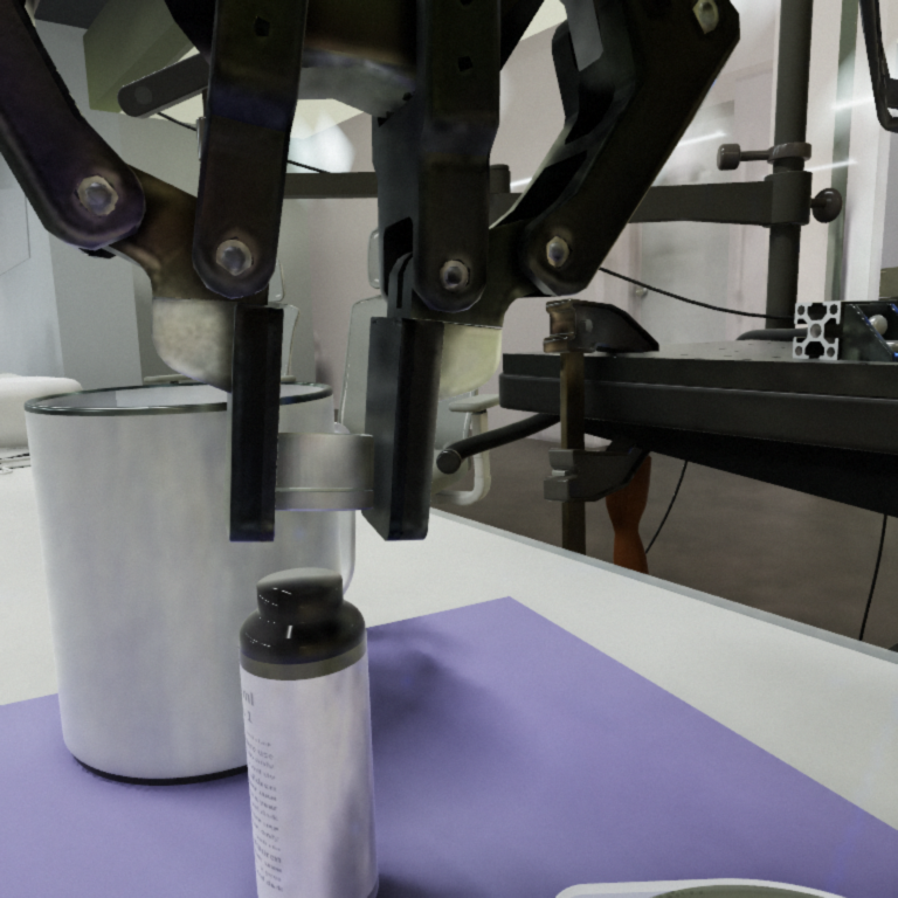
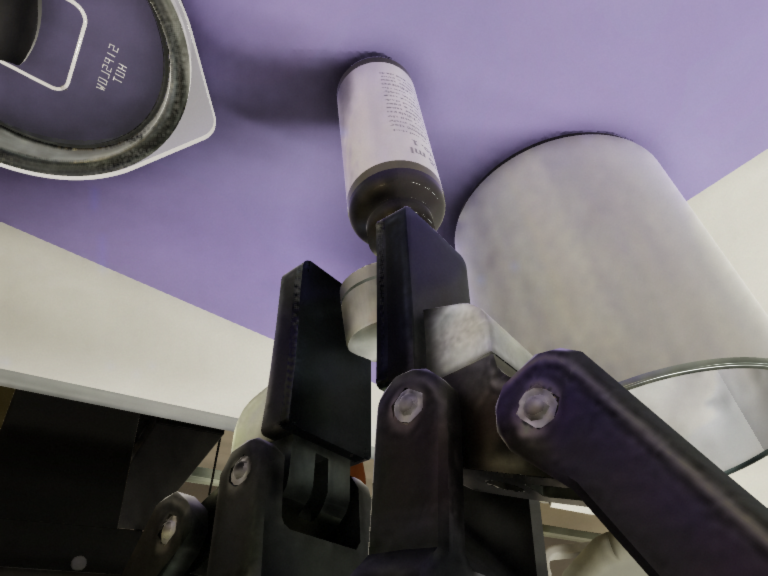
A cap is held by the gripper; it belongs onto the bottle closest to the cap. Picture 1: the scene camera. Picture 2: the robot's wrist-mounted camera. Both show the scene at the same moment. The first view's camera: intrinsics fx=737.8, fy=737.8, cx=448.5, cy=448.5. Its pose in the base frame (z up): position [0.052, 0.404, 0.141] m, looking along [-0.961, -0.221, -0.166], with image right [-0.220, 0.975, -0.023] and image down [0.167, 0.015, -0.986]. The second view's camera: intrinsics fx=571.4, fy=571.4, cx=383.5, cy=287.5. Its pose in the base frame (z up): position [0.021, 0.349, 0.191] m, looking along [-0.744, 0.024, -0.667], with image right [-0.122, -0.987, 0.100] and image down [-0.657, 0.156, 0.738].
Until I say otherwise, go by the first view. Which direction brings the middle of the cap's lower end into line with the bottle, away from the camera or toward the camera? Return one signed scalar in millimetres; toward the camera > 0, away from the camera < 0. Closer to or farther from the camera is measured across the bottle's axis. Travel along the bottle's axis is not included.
-2.2
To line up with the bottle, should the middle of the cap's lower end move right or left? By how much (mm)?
Left, 4.1 mm
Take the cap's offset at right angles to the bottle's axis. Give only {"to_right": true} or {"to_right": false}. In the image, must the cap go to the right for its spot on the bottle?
{"to_right": false}
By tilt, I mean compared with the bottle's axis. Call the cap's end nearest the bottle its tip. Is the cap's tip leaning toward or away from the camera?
It's leaning toward the camera.
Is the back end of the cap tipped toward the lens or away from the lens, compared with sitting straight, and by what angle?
Away from the lens, 10°
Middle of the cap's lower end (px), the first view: [318, 507]
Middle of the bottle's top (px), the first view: [299, 581]
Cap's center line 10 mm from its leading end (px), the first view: [318, 453]
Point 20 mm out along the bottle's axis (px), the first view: [293, 477]
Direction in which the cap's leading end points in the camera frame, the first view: [-0.01, 1.00, -0.02]
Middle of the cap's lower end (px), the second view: [389, 286]
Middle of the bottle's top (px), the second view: [402, 238]
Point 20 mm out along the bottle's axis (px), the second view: [413, 303]
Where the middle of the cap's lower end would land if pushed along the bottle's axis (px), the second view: [382, 240]
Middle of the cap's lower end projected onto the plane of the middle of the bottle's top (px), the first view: [322, 583]
